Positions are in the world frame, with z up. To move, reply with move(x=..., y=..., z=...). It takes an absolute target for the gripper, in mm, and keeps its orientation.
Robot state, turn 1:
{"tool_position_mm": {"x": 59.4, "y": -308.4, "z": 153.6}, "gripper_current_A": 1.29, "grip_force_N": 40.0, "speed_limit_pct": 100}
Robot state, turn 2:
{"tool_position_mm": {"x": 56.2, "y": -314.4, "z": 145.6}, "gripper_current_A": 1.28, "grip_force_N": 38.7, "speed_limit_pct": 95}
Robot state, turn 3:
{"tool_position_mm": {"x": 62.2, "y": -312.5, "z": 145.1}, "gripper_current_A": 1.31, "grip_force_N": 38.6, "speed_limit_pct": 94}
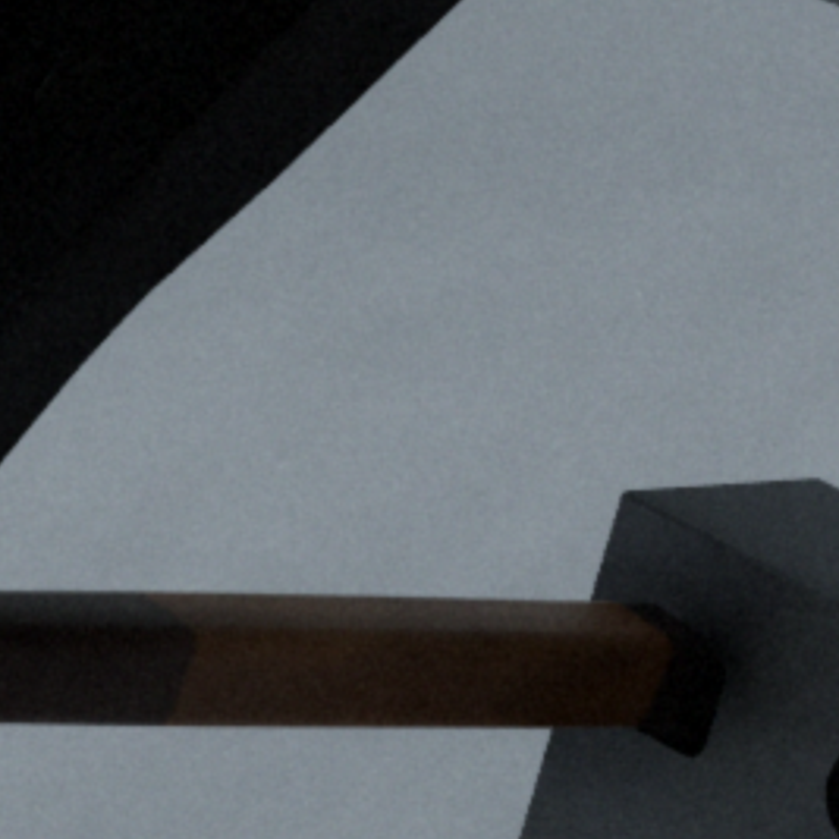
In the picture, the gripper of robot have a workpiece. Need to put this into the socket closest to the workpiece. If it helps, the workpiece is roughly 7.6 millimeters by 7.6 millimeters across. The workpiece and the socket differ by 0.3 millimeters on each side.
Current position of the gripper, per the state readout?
{"x": 62.2, "y": -312.5, "z": 145.1}

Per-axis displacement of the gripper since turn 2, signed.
{"x": 6.0, "y": 1.9, "z": -0.5}
